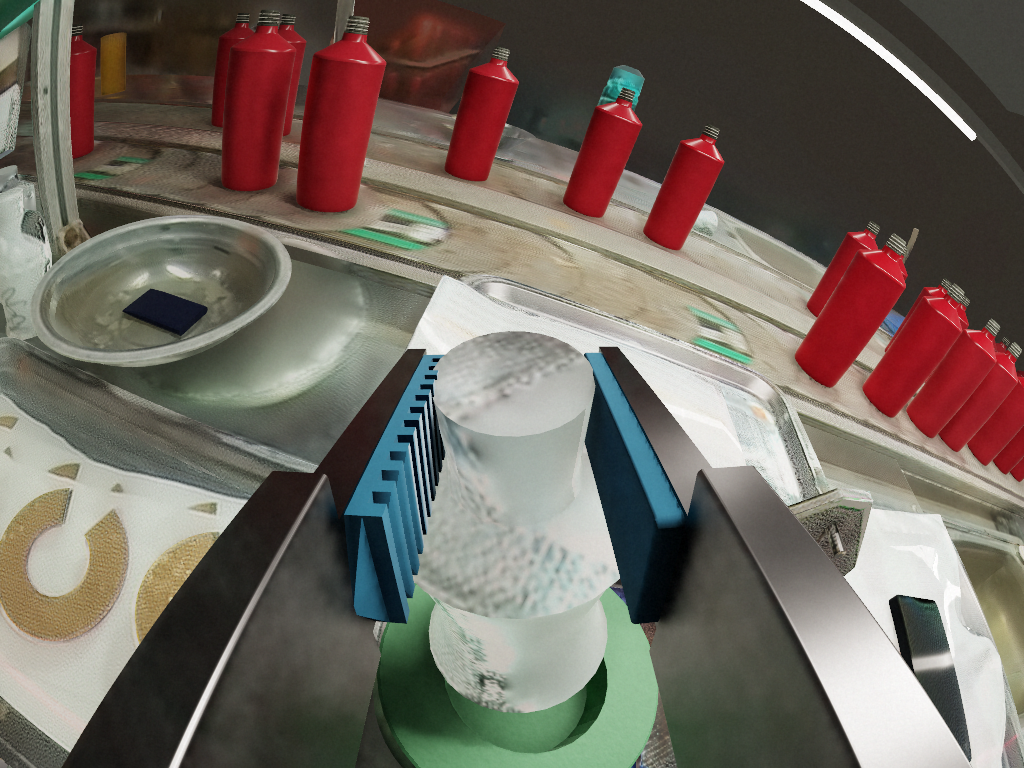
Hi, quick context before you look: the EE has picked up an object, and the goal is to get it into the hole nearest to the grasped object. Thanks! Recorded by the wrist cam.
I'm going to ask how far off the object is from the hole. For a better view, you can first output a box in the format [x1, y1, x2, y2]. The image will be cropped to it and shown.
[360, 148, 980, 768]
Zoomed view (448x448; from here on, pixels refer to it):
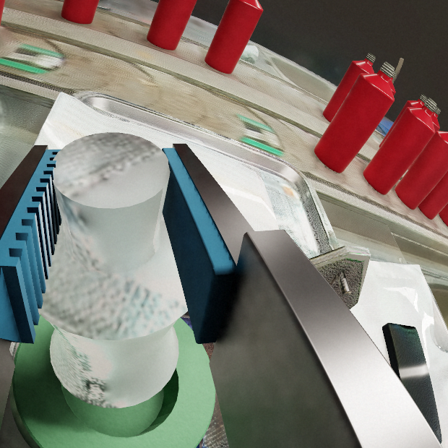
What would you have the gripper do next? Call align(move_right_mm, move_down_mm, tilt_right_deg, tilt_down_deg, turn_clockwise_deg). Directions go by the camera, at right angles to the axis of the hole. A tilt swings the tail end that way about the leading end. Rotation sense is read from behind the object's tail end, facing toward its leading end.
align(11.7, 9.5, 18, 0, 0)
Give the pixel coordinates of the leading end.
(114,346)
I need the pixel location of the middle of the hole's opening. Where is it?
(122,378)
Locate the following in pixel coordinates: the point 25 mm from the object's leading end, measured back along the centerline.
(113,326)
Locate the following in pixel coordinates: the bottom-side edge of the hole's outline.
(123,437)
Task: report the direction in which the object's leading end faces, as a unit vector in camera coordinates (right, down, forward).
[0.02, 0.77, 0.64]
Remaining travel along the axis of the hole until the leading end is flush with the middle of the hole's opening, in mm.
23.1 mm
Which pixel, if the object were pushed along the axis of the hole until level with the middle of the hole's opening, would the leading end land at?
(101,360)
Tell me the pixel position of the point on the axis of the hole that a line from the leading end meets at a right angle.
(138,366)
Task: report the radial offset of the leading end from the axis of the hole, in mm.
15.0
